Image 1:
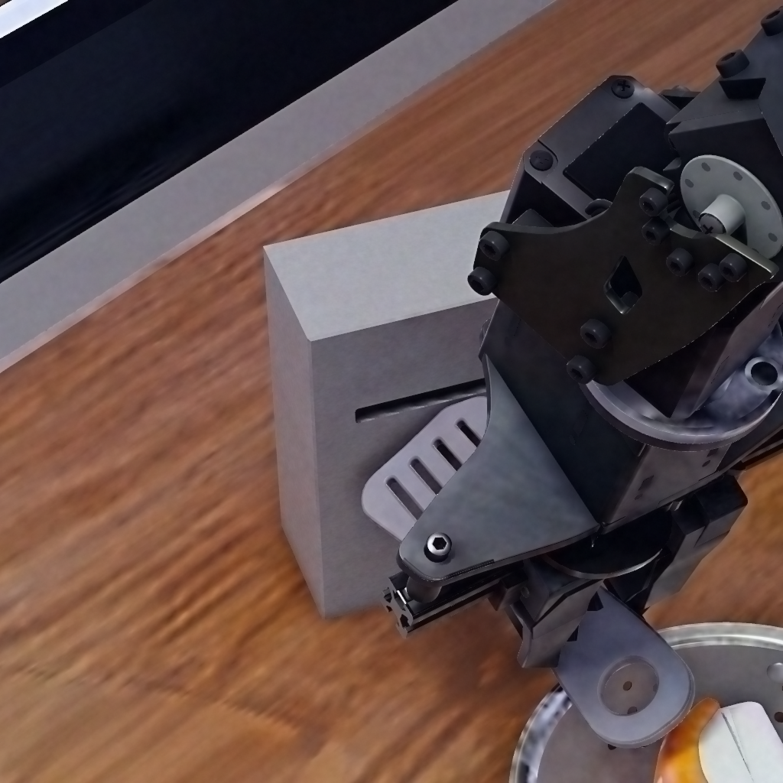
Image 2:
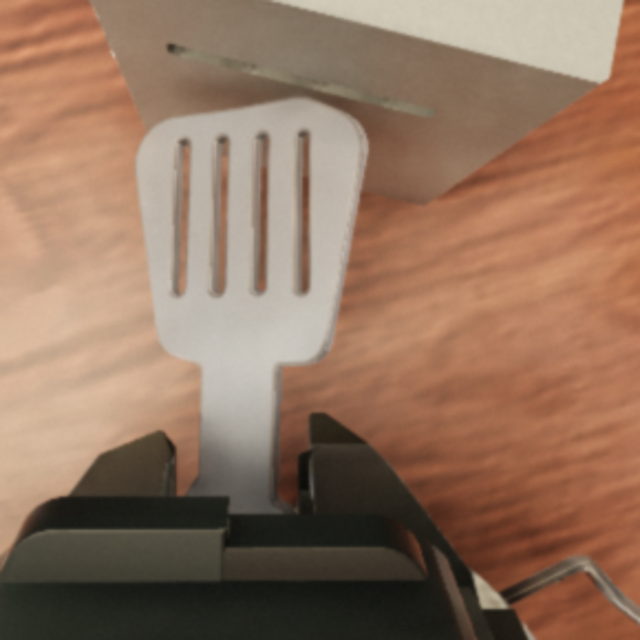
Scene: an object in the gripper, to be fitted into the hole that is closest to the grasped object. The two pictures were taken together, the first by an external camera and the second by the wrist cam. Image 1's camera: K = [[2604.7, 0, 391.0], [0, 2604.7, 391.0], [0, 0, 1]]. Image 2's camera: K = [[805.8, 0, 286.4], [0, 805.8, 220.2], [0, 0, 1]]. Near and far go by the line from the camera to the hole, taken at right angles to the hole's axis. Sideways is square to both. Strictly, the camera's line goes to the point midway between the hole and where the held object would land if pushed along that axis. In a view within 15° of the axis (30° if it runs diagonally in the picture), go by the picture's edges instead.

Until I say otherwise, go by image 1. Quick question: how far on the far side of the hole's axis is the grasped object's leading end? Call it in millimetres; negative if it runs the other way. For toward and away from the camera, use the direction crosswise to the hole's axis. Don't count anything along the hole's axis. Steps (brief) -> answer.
Image 1: leading end at (413, 438), hole at (439, 395)
Image 2: leading end at (246, 103), hole at (301, 81)
Let g be the gap along the axis, d the offset away from image 1's camera, and s the offset to the right in image 1
s ≈ -9.9 mm
In image 1 it looks 5.7 mm out along the axis: 0.72 g + 0.69 d + 0.01 s = 5.7
In image 2 it looks 5.3 mm out along the axis: 0.95 g + 0.3 d - 0.1 s = 5.3
Solving: g = 2.8 mm, d = 5.5 mm
So: 5.5

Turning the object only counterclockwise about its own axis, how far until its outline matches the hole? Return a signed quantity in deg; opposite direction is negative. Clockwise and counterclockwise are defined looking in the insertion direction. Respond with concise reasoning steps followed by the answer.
Across its leading end, its midline runs from (368, 476) to (457, 400)
Matched to the hole, that would run from (362, 460) to (462, 416)
So it's rolled about 26° counterclockwise
So: -26

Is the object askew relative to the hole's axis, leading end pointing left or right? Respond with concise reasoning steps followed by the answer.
Leading end at (413, 438)
50 mm back along its center line: (533, 575)
If it were straight, that would be at (489, 589)
The difference has a component of 46.0 px right
At about 4.63 px/mm, that's 46.0 / 4.63 = 9.9 mm
Its rear end leans asin(9.9 / 50) = 11° that way, so its leading end points left
So: left

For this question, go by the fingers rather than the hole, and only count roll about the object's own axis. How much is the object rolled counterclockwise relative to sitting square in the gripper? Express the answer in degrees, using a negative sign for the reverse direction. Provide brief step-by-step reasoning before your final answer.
Across its leading end, its midline runs from (368, 476) to (457, 400)
Square in the fingers, that would run from (362, 460) to (462, 416)
So it's rolled about 25° counterclockwise
So: 25

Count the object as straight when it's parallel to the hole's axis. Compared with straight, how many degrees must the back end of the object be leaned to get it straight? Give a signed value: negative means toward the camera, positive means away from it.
-5°

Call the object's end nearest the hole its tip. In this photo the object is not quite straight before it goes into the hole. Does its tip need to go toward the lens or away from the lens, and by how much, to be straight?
Away from the lens, 5°
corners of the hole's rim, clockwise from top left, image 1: (354, 409), (523, 368), (523, 382), (355, 424)
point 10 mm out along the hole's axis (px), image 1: (454, 424)
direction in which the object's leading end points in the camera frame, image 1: [-0.52, -0.58, 0.62]
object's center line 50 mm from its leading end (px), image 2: (237, 429)
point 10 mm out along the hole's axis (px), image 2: (285, 145)
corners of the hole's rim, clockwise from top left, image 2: (165, 42), (438, 110), (430, 118), (168, 53)
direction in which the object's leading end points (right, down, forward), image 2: [0.02, -0.99, 0.13]
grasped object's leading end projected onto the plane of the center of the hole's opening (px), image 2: (250, 86)
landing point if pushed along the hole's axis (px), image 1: (408, 430)

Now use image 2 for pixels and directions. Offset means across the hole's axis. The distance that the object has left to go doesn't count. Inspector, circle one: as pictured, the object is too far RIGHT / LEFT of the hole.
Left

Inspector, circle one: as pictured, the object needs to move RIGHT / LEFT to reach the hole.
Right
